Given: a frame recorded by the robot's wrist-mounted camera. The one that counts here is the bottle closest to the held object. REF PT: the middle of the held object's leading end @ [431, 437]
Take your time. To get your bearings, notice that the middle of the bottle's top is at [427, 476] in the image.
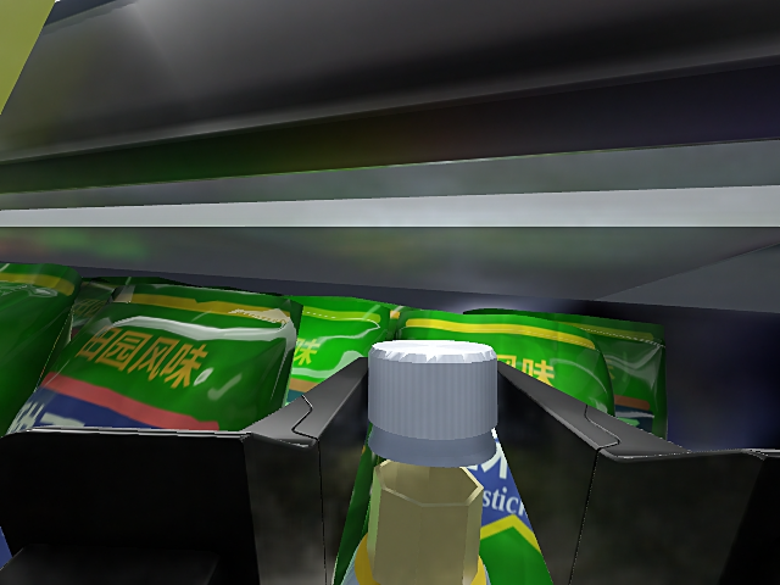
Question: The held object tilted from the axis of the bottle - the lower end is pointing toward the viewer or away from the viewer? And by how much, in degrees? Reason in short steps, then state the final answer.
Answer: If it were straight, the held object would be seen about 71° from end-on
It's seen about 69° from end-on
Its upper end leans 71 - 69 = 2° toward the viewer, so its lower end points away from the viewer
So: away, 2°
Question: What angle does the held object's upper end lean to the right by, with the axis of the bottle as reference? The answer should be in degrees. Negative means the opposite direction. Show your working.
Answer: Lower end at [431, 437]
20 mm back along its center line: [431, 367]
If it were straight, that would be at [437, 367]
The difference has a component of 5.8 px to the left
At about 3.46 px/mm, that's 5.8 / 3.46 = 1.7 mm
Its upper end leans asin(1.7 / 20) = 5° that way, so its lower end points to the right
So: -5
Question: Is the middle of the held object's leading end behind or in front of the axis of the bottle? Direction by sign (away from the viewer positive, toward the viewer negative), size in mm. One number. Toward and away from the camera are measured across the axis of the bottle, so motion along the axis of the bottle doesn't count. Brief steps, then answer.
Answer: Lower end at [431, 437], bottle at [427, 476]
Gap along the axis ≈ 11.0 mm
Pushed straight on, it lands at [427, 476]
Its miss has a component of 0.6 px away from the viewer
Scale that way ≈ 1.62 px/mm
Offset = 0.6 / 1.62 = 0.4 mm
So: 0.4
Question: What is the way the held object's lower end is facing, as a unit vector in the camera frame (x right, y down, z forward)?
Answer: [-0.01, 1.00, -0.04]
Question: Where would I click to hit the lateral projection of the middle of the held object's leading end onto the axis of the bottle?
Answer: [430, 437]
